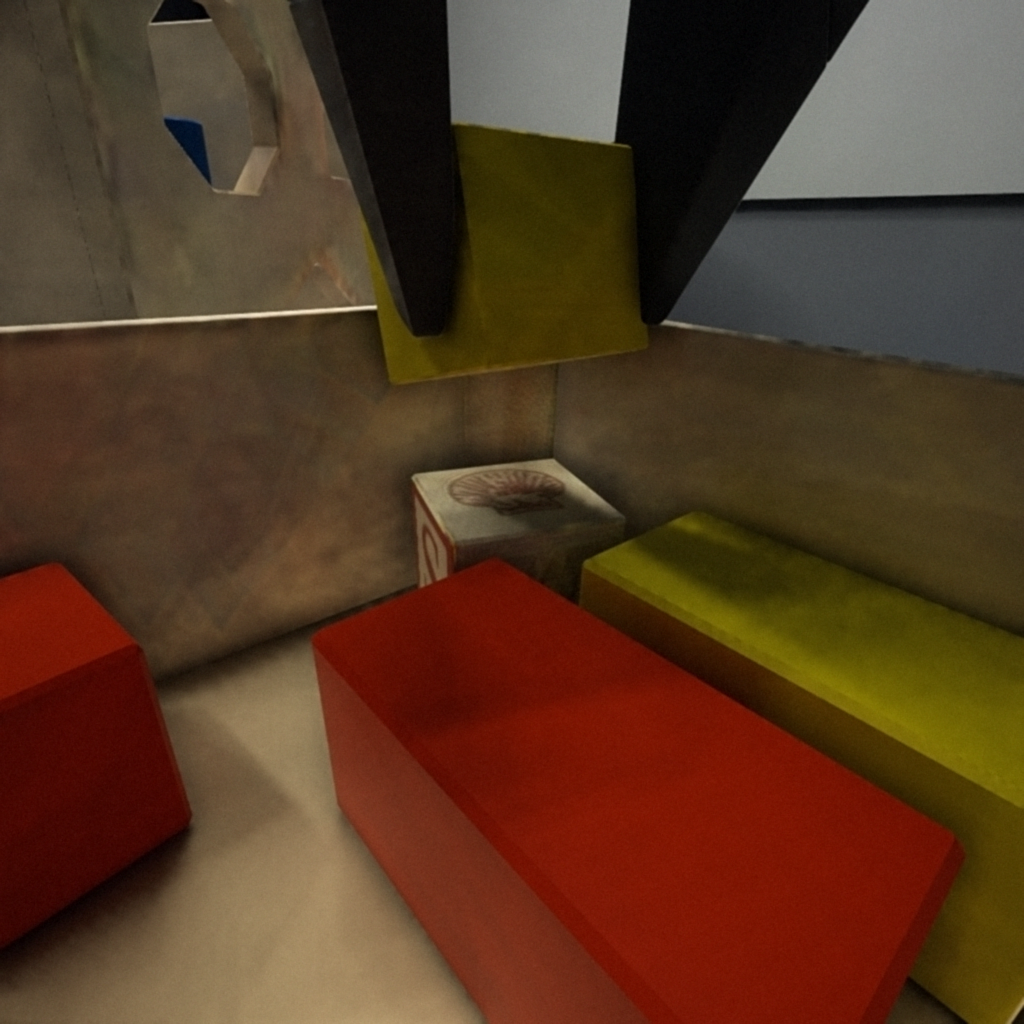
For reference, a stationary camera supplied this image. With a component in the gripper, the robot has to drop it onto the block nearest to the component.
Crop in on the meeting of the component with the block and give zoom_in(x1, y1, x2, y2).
zoom_in(270, 130, 850, 710)
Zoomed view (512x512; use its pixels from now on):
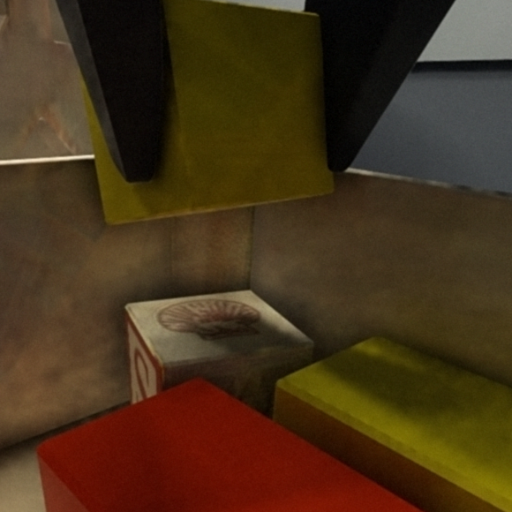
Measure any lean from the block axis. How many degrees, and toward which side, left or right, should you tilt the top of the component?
9.2 degrees, right
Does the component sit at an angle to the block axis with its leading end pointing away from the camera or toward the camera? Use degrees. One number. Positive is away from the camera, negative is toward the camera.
-12.5
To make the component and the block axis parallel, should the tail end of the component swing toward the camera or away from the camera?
Toward
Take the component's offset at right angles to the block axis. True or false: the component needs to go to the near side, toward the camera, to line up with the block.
False
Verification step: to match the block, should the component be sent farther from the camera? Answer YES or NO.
YES
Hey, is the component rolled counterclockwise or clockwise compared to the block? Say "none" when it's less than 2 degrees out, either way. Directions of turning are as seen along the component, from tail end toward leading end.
Counterclockwise
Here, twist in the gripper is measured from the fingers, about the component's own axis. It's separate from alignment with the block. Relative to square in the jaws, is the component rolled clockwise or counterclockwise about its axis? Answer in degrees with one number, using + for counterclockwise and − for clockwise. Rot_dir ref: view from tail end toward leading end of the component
+13.7
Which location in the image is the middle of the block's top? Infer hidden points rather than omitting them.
(213, 320)
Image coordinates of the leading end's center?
(215, 209)
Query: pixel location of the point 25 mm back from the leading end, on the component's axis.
(195, 53)
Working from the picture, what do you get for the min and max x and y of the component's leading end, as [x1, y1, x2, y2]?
[104, 192, 336, 225]
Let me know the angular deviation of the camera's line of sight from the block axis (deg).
66.5 degrees
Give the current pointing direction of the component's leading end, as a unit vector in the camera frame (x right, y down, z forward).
[0.14, 0.97, 0.22]
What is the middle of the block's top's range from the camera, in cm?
10.4 cm
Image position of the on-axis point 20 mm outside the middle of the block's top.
(215, 219)
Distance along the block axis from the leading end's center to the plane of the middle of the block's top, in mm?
22.3 mm
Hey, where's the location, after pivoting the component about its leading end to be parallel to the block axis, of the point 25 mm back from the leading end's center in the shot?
(219, 45)
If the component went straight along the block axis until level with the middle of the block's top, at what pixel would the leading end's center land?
(212, 326)
